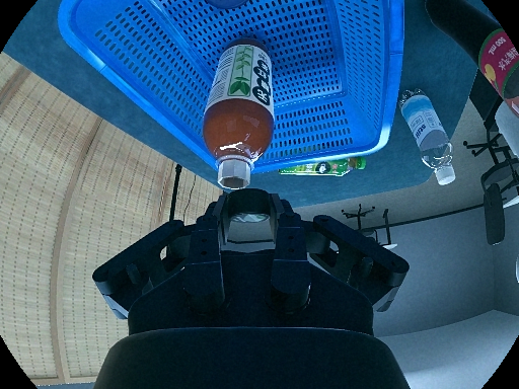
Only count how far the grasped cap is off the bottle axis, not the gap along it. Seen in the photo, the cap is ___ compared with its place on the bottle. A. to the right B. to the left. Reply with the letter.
A
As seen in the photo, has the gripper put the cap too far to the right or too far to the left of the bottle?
It has put it too far to the right.
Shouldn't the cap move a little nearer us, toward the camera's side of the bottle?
No
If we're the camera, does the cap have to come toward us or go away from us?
away from us
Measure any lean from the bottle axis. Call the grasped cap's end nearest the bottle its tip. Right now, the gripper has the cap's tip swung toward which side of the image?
Left
